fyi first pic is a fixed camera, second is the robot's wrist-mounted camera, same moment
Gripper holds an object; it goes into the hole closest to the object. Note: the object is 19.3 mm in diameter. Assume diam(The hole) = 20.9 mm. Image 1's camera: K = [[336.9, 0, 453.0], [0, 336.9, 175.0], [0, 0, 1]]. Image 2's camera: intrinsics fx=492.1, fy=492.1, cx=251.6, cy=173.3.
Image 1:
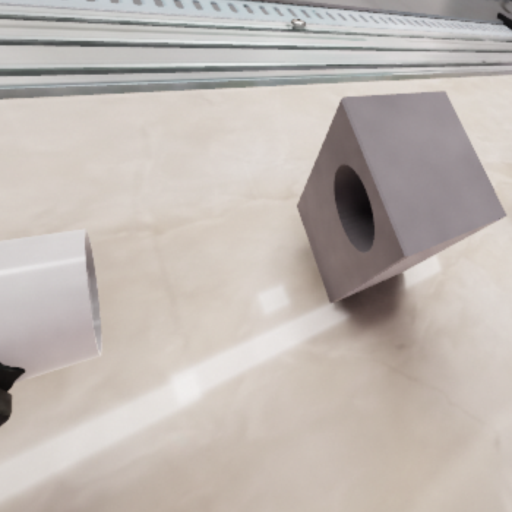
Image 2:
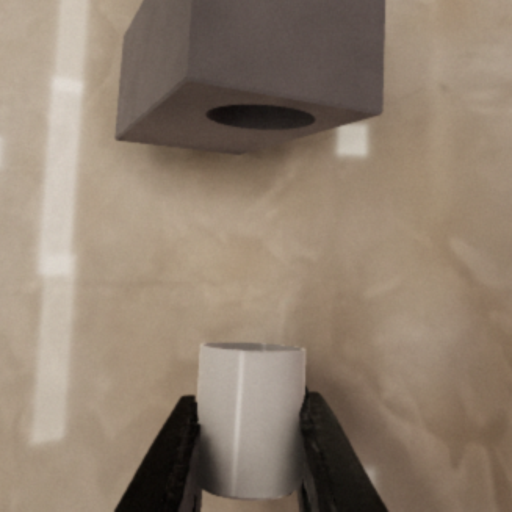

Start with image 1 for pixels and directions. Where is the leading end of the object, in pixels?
[93, 291]
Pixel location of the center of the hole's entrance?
[352, 208]
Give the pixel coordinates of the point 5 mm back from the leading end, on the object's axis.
[43, 302]
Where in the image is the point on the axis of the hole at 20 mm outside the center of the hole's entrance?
[255, 235]
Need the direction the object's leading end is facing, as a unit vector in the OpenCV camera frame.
[0.70, -0.09, 0.71]
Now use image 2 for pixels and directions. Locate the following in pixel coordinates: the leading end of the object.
[252, 346]
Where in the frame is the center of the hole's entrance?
[260, 118]
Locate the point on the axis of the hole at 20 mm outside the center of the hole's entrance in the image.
[255, 223]
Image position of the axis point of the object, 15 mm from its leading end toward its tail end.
[249, 436]
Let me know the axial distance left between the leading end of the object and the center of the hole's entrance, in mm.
42.5
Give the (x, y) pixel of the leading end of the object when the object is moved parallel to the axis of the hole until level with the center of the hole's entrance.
[264, 120]
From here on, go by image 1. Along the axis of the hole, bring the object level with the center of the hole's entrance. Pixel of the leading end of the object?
[353, 215]
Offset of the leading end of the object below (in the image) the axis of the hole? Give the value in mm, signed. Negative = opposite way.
+1.5
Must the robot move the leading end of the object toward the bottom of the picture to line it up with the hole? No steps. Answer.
No
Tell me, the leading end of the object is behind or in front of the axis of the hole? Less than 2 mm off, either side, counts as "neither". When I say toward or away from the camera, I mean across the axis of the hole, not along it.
neither
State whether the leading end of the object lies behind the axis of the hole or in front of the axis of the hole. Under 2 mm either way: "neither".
neither
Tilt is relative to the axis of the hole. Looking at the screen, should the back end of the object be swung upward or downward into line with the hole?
downward
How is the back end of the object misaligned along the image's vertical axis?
Tilted up
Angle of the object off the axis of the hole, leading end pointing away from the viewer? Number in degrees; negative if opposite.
+7.2
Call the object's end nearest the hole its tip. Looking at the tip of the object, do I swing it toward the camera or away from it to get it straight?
Toward
